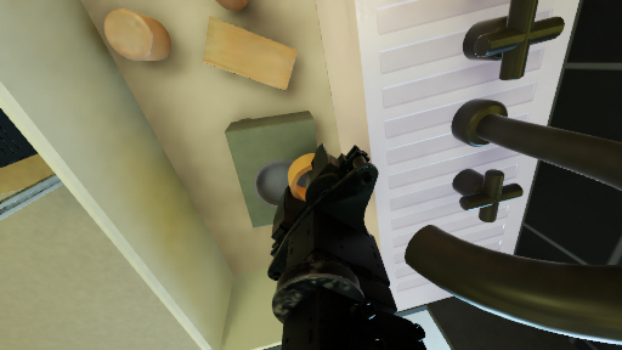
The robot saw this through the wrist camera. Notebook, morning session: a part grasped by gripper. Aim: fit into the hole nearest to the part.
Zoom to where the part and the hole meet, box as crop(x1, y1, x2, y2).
crop(210, 50, 410, 250)
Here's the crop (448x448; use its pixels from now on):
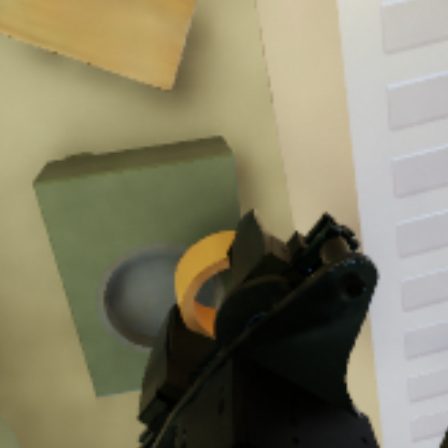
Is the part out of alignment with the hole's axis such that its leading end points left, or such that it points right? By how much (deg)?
Left, 4°
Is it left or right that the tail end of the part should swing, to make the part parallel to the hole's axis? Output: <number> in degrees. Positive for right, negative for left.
-4
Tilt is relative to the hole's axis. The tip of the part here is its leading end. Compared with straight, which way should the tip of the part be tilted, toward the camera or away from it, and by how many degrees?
Away from the camera, 12°
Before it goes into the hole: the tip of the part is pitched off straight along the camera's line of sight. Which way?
Toward the lens
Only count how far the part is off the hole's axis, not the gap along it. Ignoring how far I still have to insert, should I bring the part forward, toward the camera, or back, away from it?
I should bring it back.
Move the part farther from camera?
Yes
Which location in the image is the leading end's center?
(228,276)
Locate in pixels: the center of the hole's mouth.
(161,301)
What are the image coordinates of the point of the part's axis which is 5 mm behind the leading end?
(231,284)
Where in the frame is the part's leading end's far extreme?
(232,315)
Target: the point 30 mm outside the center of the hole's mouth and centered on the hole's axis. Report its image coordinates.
(163,342)
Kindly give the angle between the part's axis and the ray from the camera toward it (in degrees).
39°
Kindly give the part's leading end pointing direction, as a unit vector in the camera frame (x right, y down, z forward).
[-0.22, -0.59, 0.77]
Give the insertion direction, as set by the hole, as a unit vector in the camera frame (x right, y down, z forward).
[-0.14, -0.44, 0.89]
